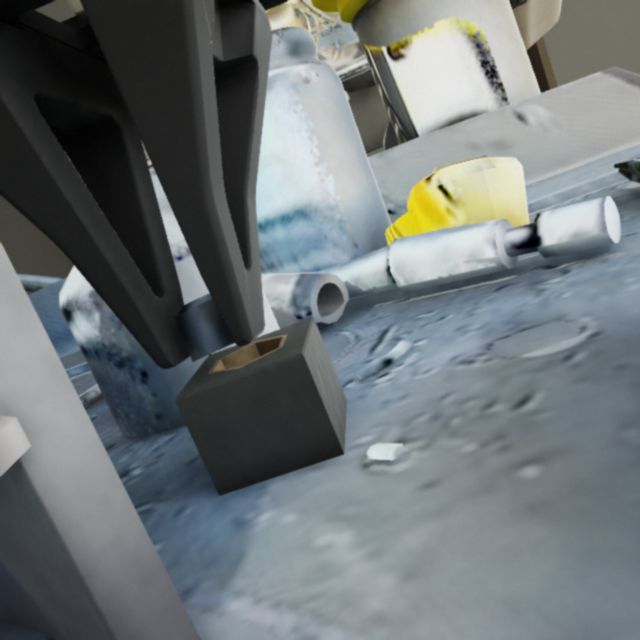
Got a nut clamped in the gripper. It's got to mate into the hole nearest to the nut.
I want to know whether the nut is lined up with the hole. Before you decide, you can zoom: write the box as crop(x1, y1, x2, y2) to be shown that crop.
crop(150, 280, 310, 440)
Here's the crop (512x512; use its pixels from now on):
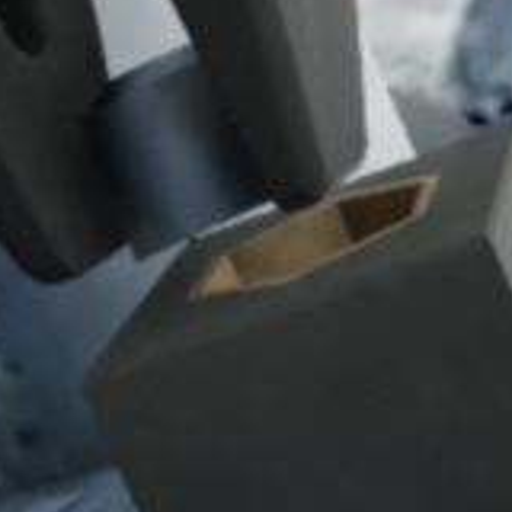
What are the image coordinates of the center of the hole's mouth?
(315, 235)
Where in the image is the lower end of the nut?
(244, 213)
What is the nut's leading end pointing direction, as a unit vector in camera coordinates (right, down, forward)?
[0.42, 0.91, 0.02]
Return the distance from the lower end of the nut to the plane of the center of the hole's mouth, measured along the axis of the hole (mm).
3.1 mm
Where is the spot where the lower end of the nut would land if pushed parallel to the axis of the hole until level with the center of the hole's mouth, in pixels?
(260, 251)
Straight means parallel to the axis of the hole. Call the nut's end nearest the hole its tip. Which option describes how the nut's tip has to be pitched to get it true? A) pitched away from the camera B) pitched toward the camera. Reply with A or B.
A
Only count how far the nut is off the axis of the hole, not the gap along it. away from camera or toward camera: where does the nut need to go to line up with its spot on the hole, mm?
toward camera, 2.4 mm
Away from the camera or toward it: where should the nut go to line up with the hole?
Toward it
